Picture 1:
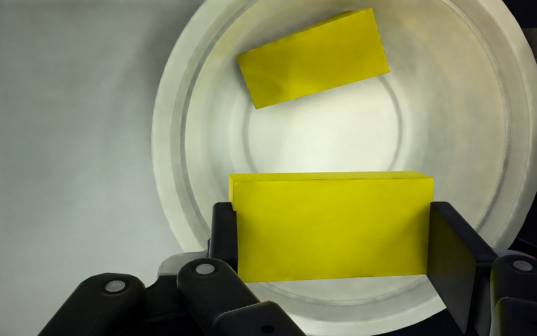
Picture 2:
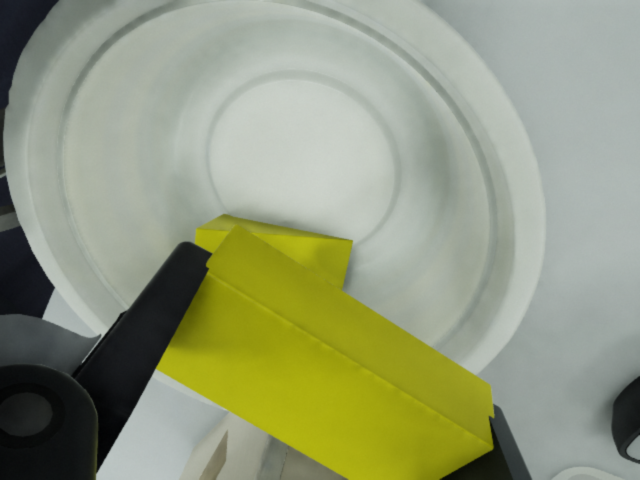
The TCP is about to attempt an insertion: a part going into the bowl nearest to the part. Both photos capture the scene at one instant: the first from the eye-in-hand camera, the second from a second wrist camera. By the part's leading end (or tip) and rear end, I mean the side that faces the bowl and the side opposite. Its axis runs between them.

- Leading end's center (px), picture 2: (329, 347)
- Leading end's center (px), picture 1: (322, 218)
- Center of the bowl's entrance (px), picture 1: (358, 145)
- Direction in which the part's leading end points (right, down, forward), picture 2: [0.22, -0.53, 0.82]
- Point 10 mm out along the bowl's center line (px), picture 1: (366, 148)
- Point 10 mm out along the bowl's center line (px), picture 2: (242, 278)
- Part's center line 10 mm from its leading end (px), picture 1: (331, 225)
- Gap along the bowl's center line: 35 mm
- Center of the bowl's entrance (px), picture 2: (254, 257)

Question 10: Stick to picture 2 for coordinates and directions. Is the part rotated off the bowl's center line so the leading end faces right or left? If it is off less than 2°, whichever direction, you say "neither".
neither

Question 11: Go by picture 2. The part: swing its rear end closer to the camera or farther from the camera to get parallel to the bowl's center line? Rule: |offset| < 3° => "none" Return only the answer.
none

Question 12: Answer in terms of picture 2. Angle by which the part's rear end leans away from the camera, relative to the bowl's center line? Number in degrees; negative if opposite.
1

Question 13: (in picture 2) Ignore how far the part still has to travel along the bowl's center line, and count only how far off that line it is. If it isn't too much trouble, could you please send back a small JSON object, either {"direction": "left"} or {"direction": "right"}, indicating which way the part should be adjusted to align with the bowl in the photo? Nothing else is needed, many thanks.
{"direction": "left"}

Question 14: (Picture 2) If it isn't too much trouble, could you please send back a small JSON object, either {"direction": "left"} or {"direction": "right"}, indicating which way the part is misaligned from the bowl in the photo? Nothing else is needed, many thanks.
{"direction": "right"}
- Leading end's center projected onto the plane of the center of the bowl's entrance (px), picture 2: (352, 253)
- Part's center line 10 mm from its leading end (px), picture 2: (318, 385)

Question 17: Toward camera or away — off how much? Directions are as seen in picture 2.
14 mm toward the camera.

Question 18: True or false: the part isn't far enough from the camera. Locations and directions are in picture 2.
True
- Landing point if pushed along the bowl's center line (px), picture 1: (301, 196)
